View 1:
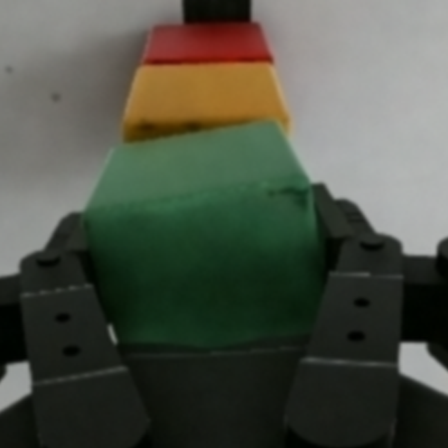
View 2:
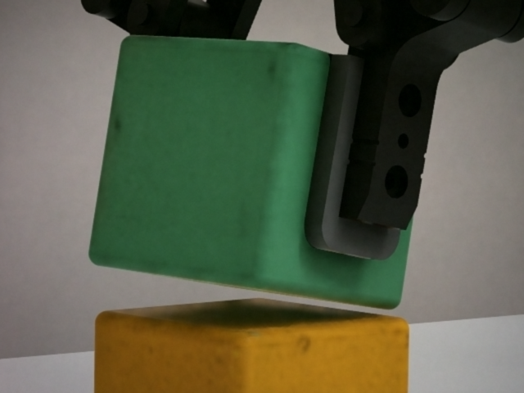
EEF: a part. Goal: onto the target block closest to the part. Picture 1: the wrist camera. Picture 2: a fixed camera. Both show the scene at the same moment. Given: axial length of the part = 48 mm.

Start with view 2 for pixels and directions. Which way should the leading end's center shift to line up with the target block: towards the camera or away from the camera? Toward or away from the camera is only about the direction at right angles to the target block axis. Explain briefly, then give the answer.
View 2: leading end at [244, 288], target block at [251, 313]
View 1: leading end at [209, 209], target block at [208, 193]
Let g be the gap along the axis, d the offset away from view 2's camera, and s the offset to the right in view 2
s ≈ -1.7 mm
In view 2 it looks 5.2 mm out along the axis: 0.99 g + 0.12 d = 5.2
In view 1 it looks -0.1 mm across the axis (right is positive): -0.74 d + 0.67 s = -0.1
Solving: g = 5.4 mm, d = -1.4 mm
Answer: away
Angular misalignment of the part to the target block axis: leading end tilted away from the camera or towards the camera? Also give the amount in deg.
towards, 7°
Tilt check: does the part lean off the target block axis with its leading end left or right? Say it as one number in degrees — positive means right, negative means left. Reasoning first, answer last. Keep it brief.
Leading end at [244, 288]
30 mm back along its center line: [265, 143]
If it were straight, that would be at [246, 141]
The difference has a component of 19.5 px right
At about 4.89 px/mm, that's 19.5 / 4.89 = 4.0 mm
Its rear end leans asin(4.0 / 30) = 8° that way, so its leading end points left
Answer: -8
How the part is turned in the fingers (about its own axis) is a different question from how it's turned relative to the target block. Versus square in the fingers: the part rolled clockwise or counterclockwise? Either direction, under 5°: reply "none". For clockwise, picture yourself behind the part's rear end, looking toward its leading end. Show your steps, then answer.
Across its leading end, its midline runs from [159, 276] to [334, 301]
Square in the fingers, that would run from [169, 277] to [324, 299]
So it's rolled about 7° counterclockwise
Answer: counterclockwise
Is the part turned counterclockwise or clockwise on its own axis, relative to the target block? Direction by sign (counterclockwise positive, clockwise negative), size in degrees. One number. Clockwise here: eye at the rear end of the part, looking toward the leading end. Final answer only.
8
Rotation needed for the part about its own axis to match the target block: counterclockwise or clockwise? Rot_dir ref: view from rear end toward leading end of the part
clockwise
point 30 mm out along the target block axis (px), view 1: [210, 256]
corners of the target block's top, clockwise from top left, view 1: [121, 122], [290, 117], [285, 252], [136, 257]
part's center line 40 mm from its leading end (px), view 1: [212, 280]
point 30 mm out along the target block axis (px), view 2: [254, 167]
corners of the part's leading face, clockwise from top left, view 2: [83, 263], [260, 289], [402, 312], [230, 287]
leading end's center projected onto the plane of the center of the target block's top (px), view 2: [243, 314]
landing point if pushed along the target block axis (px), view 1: [208, 199]
